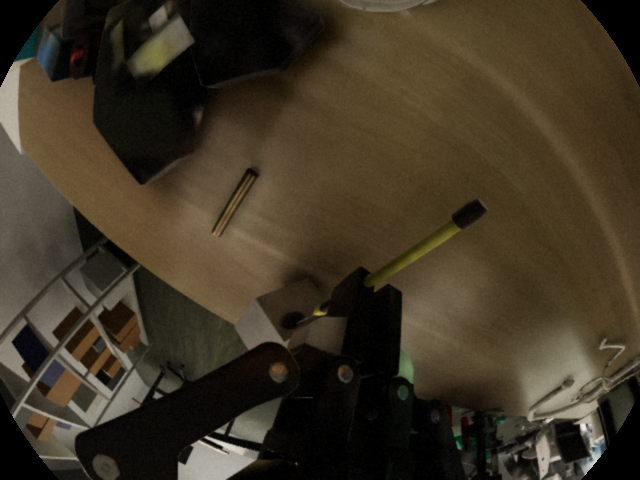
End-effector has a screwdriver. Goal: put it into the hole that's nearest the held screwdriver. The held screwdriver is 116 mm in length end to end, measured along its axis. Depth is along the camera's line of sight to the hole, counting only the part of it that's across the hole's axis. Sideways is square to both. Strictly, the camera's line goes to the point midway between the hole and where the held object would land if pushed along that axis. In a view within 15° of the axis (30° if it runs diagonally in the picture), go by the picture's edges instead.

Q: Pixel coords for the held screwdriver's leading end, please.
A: (295, 323)
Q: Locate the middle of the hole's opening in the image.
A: (292, 320)
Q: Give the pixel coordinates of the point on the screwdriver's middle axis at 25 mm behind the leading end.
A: (317, 312)
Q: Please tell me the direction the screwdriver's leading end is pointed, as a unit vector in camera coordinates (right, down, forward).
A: [-0.51, 0.51, 0.69]
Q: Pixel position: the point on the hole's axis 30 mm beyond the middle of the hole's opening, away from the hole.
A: (318, 296)
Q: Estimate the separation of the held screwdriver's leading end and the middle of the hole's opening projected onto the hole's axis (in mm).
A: 6.6 mm
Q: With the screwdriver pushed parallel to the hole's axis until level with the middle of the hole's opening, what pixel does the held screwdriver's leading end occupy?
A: (290, 328)
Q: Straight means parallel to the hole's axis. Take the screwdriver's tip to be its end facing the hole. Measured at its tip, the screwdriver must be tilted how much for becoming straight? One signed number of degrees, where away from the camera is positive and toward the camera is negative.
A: -10°
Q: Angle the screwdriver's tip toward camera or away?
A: toward
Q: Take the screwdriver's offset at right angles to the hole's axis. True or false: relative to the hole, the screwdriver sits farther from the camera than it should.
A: False
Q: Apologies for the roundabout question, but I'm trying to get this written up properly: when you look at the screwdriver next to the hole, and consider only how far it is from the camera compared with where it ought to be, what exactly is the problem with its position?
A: It's too close to the camera
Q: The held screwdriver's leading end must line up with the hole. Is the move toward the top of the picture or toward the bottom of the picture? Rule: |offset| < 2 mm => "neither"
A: Up
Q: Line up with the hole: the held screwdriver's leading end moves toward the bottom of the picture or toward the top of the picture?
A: Up
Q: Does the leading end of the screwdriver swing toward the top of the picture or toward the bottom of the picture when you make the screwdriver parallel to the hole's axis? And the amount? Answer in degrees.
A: Down, 6°
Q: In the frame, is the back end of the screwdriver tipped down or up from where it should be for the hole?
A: down
